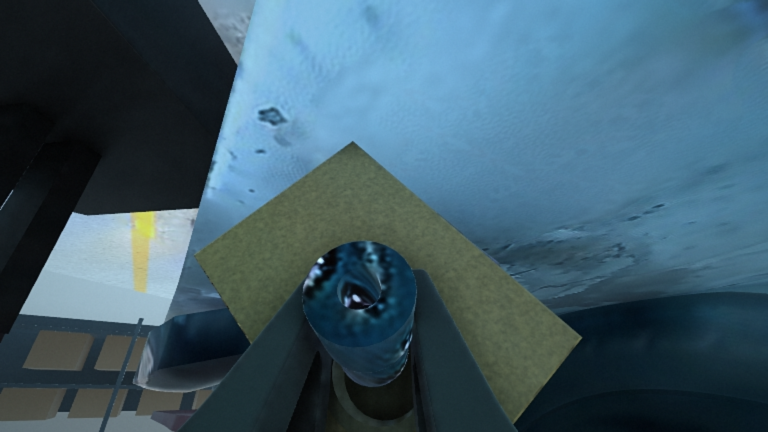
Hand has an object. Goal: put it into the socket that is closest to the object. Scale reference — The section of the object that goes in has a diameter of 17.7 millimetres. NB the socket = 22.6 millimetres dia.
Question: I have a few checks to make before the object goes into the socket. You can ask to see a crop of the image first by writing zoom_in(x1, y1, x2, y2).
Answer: zoom_in(280, 162, 550, 432)
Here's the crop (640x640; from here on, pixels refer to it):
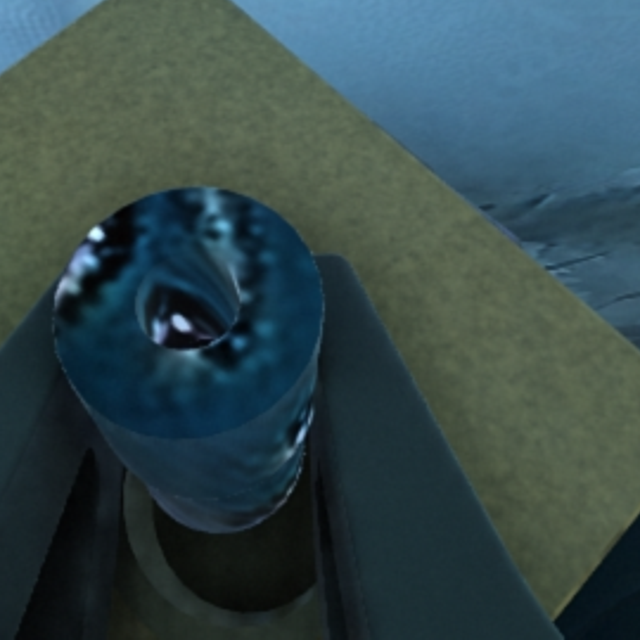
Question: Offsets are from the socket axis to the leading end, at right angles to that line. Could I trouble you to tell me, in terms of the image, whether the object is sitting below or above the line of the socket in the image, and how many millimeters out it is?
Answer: Above, 4 mm
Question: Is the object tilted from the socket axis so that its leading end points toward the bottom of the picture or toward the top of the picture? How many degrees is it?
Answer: 9.8 degrees down
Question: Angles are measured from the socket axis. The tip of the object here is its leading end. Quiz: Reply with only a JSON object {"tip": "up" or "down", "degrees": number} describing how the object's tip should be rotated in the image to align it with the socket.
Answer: {"tip": "up", "degrees": 9.8}
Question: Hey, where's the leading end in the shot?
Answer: [222, 443]
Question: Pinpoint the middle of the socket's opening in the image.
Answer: [237, 490]
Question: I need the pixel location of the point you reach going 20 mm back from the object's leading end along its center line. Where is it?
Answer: [204, 368]
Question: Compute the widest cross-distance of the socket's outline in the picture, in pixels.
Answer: 255
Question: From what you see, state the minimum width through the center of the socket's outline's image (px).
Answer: 229
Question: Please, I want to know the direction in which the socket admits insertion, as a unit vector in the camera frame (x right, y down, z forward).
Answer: [0.06, 0.47, 0.88]
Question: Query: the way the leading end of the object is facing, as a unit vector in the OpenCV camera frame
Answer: [0.05, 0.62, 0.79]
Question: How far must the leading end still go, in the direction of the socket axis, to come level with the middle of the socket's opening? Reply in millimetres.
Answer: Can't tell exactly when looking along the axis: about 0 to 8 mm. A side view would settle it.
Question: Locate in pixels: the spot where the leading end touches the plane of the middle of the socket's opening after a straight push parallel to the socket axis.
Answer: [223, 444]
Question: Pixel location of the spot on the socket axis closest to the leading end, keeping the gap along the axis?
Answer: [236, 489]
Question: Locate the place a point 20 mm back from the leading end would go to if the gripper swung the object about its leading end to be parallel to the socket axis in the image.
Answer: [198, 413]
